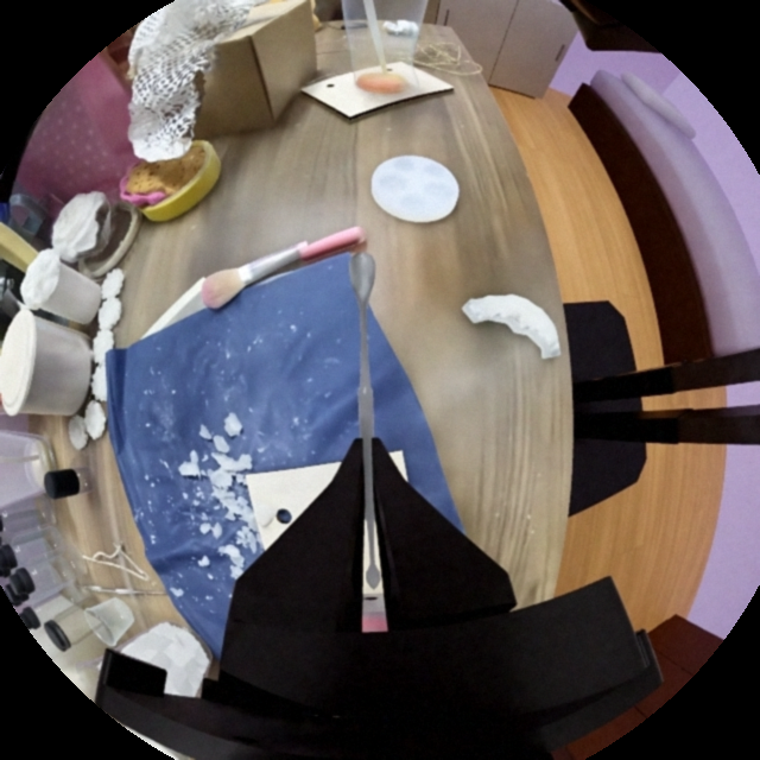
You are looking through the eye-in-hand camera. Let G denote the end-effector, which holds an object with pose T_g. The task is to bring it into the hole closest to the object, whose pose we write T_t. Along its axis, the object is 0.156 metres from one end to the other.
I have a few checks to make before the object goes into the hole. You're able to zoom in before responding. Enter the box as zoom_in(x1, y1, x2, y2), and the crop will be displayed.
zoom_in(320, 510, 440, 630)
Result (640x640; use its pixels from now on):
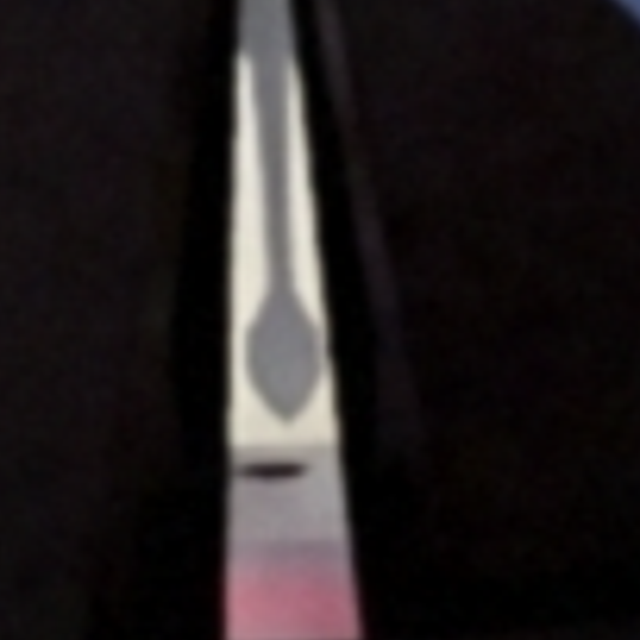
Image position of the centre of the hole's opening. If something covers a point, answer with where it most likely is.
[271, 470]
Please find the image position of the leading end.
[287, 425]
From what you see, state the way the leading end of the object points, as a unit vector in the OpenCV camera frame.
[0.02, 0.99, 0.17]
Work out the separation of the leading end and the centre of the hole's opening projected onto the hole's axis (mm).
9.6 mm
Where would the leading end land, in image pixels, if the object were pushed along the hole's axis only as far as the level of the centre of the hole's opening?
[291, 474]
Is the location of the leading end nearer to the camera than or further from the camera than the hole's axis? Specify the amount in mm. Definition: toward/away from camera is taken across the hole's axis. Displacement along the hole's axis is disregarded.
nearer, 0.7 mm
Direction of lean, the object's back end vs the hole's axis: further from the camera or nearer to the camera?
further
